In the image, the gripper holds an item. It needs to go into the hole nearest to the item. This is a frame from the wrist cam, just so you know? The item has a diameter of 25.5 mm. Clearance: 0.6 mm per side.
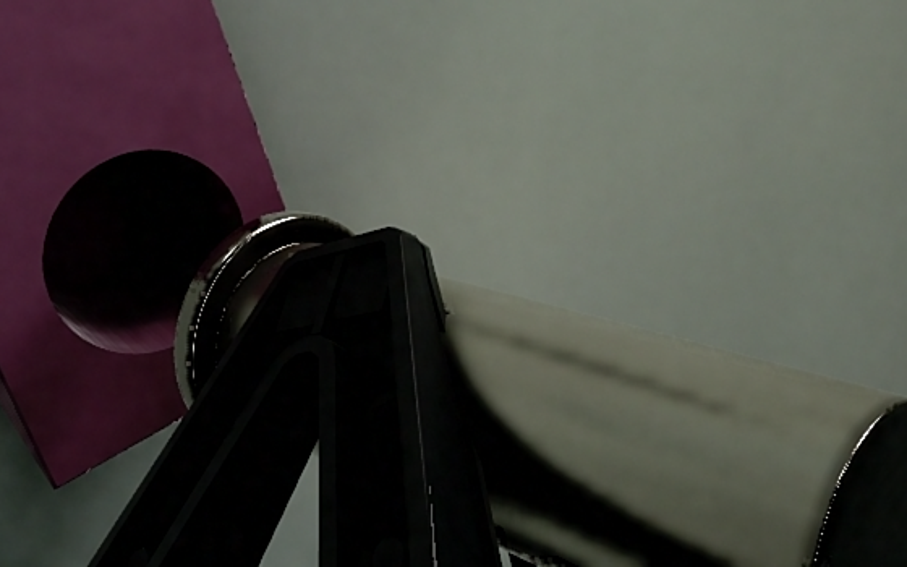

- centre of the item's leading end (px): (277, 330)
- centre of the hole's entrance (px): (148, 252)
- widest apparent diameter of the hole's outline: 212 px
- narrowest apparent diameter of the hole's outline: 193 px
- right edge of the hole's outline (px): (245, 240)
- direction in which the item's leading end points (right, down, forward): [-0.66, -0.12, 0.74]
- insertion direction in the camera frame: [-0.51, -0.16, 0.85]
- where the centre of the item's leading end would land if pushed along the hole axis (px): (172, 261)

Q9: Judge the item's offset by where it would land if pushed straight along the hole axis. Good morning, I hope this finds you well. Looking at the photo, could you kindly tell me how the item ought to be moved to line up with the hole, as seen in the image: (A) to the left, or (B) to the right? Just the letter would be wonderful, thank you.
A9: A

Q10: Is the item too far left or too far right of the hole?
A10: right

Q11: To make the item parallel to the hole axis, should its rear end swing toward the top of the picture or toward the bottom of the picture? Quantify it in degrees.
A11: down, 1 degree

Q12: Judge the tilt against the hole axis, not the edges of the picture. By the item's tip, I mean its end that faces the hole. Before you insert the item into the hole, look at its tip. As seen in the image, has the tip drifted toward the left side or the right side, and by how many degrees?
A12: The left side, 11 degrees

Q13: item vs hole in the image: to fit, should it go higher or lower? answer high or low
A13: high

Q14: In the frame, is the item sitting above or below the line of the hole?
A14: Below
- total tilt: 11 degrees
